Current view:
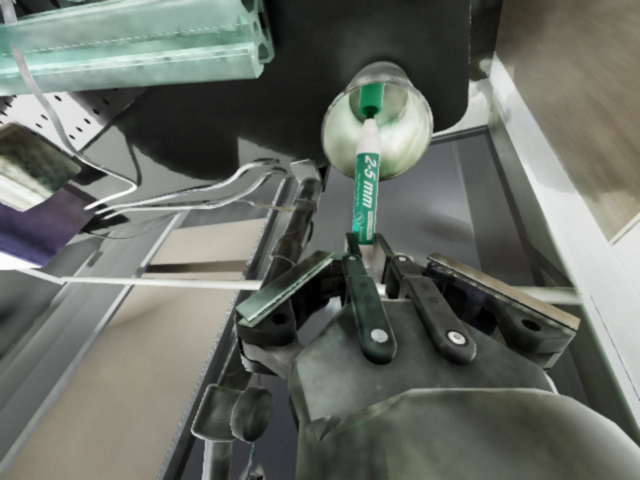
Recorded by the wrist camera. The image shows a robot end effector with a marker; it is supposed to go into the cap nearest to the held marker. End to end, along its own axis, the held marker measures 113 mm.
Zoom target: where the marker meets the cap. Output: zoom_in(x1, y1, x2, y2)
zoom_in(340, 70, 440, 170)
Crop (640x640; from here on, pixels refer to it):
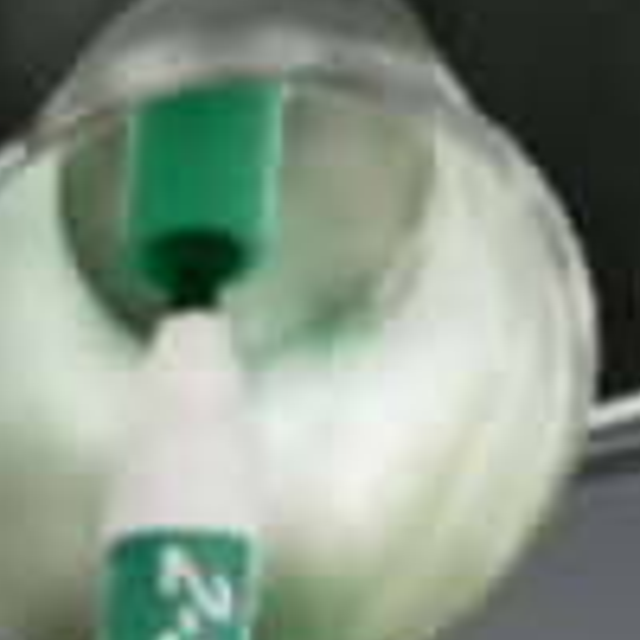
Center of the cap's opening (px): [192, 259]
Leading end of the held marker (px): [190, 263]
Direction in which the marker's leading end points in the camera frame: [0.04, -0.99, -0.12]
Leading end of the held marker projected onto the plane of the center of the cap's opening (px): [192, 239]
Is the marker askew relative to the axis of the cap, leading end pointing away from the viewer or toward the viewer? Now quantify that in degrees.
Toward, 7°
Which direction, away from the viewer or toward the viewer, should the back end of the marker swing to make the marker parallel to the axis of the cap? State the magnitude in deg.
Toward, 7°
